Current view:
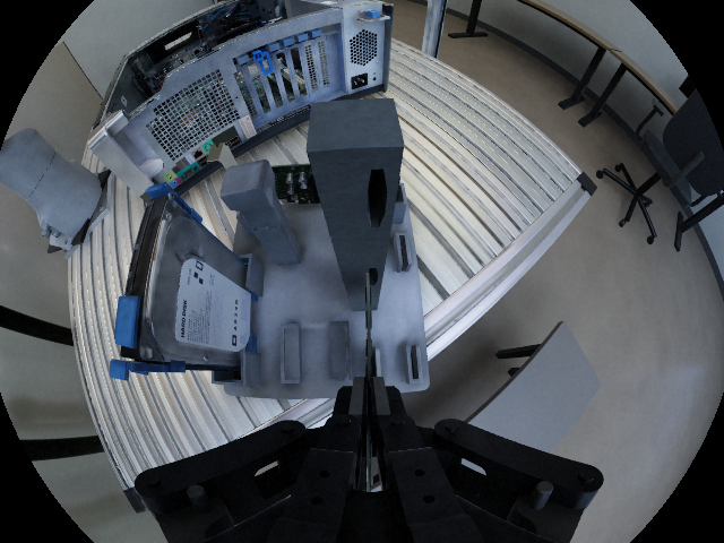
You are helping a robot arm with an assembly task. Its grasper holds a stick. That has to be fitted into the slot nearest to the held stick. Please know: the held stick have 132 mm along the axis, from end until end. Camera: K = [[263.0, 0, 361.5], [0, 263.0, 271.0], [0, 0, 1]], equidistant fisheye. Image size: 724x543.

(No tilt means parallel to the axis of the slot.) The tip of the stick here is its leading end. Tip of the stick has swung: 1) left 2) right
2

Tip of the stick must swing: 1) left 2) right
1

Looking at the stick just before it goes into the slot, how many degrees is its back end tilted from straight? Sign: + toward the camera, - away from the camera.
-2°

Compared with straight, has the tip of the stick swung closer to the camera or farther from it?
closer

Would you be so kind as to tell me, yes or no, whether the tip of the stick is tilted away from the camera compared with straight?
No

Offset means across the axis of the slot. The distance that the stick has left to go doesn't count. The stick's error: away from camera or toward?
Toward the camera.

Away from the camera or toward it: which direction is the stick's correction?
Away from the camera.

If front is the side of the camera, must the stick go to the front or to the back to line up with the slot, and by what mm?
To the back, 7.3 mm.

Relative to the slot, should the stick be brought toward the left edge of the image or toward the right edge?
It should be brought toward the right edge.

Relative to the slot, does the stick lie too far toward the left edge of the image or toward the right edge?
It lies too far toward the left edge.
